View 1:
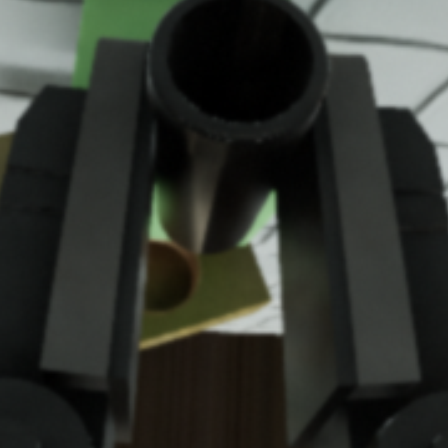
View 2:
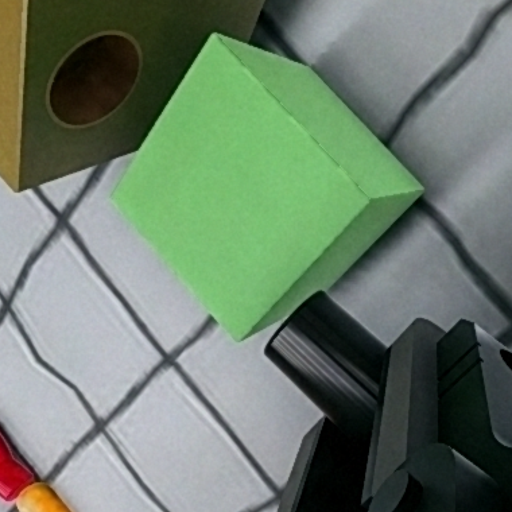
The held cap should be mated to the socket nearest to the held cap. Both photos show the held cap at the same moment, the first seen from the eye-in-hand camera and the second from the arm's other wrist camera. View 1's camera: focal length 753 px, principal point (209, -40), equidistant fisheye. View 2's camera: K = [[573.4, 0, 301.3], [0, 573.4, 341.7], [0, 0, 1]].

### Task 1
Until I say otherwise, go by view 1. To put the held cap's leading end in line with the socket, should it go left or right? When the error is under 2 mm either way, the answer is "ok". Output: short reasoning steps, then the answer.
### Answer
Leading end at (206, 208), socket at (155, 270)
Gap along the axis ≈ 49.9 mm
Pushed straight in, it lands at (172, 273)
Its miss has a component of 16.7 px right
Scale that way ≈ 5.02 px/mm
Offset = 16.7 / 5.02 = 3.3 mm
=> Left
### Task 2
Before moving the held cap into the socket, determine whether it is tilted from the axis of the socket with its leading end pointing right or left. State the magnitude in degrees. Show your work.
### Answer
Leading end at (206, 208)
30 mm back along its center line: (226, 119)
If it were straight, that would be at (245, 130)
The difference has a component of 19.0 px left
At about 9.65 px/mm, that's 19.0 / 9.65 = 2.0 mm
Its tail end leans asin(2.0 / 30) = 4° that way, so its leading end points right
=> Right, 4°
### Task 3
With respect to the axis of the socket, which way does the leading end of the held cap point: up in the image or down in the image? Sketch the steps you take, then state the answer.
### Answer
Leading end at (206, 208)
30 mm back along its center line: (226, 119)
If it were straight, that would be at (245, 130)
The difference has a component of 10.0 px up in the image
At about 9.0 px/mm, that's 10.0 / 9.0 = 1.1 mm
Its tail end leans asin(1.1 / 30) = 2° that way, so its leading end points down in the image
=> Down
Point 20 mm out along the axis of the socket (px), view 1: (164, 249)
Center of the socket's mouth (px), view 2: (96, 82)
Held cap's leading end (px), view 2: (291, 320)
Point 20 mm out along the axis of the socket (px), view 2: (178, 169)
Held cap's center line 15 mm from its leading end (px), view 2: (363, 386)
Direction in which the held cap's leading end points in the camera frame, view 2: [-0.73, -0.68, 0.09]
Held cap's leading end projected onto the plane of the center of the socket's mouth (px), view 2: (85, 99)
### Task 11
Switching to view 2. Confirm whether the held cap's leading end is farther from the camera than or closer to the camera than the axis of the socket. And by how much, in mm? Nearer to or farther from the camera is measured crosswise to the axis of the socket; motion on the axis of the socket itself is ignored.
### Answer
Farther, 1.2 mm
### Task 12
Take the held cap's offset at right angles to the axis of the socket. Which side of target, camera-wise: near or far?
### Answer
Far.
